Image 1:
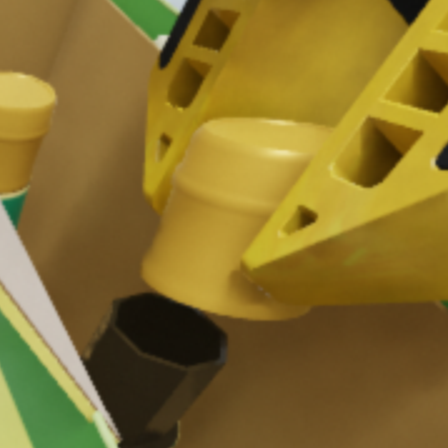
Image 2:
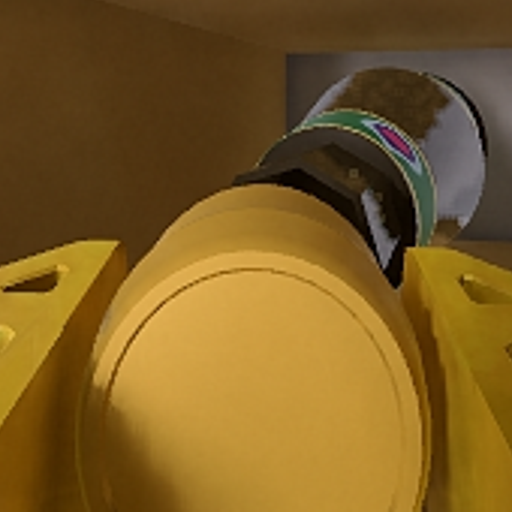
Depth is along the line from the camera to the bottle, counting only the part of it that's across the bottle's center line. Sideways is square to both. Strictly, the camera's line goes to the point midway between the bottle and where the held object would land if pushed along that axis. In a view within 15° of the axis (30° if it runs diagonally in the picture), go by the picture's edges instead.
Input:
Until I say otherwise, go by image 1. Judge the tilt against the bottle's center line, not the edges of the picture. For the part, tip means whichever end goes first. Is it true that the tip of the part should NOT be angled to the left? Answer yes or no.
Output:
no
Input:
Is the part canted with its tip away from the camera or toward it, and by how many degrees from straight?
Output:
Tip toward the camera, 10°
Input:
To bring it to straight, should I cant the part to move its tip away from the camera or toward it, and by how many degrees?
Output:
Tip away from the camera, 10°
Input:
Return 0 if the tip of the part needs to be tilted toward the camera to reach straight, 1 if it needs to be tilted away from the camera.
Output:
1
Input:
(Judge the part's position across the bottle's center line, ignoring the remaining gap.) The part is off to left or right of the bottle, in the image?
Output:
Right
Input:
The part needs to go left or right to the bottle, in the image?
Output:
Left
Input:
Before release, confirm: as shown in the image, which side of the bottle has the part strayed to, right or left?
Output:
Right
